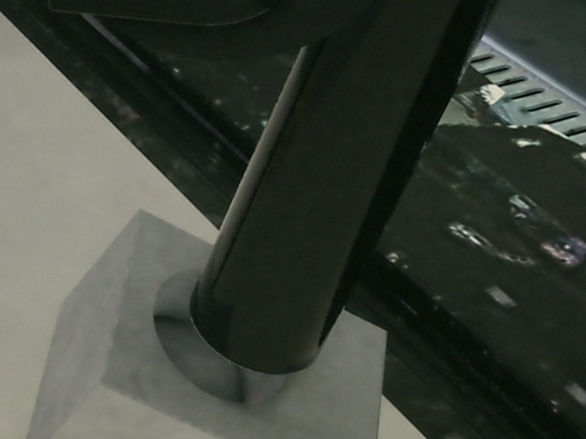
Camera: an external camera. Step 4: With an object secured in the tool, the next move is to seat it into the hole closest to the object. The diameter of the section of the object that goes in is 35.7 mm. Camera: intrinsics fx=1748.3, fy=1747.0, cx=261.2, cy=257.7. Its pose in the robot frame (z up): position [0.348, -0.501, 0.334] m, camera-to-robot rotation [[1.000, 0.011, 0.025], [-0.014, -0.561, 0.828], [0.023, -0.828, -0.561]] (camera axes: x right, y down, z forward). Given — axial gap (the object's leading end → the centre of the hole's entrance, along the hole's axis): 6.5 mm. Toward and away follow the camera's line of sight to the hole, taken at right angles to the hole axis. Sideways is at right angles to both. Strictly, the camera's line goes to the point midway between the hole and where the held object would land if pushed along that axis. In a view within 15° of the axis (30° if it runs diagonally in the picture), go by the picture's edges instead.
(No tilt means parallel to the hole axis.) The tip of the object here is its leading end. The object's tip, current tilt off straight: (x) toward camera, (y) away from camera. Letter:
x
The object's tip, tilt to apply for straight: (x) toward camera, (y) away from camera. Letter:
y
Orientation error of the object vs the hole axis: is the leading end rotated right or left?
Right
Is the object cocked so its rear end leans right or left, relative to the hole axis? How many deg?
Left, 15.1°
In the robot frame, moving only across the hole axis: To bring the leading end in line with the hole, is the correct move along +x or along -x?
-x
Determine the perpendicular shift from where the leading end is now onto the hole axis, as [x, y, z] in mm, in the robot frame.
[-4.7, -0.6, 2.6]
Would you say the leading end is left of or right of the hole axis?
Right
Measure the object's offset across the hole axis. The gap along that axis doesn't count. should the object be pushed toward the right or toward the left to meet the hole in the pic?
toward the left
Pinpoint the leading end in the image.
(254,328)
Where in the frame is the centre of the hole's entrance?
(222,334)
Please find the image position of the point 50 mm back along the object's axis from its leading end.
(326,174)
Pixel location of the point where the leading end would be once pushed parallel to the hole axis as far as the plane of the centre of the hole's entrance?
(241,341)
